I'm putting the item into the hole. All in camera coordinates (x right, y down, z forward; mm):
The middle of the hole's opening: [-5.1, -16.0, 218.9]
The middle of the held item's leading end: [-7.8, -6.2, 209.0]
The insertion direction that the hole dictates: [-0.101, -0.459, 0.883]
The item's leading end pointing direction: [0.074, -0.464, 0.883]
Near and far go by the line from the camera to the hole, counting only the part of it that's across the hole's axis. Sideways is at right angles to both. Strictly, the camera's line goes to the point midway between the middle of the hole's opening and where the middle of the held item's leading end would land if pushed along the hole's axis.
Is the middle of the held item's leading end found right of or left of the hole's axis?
left

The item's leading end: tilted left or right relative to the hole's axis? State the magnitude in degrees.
10° right

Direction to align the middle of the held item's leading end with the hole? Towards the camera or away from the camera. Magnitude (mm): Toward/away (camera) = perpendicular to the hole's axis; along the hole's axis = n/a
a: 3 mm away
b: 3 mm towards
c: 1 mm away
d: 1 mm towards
b
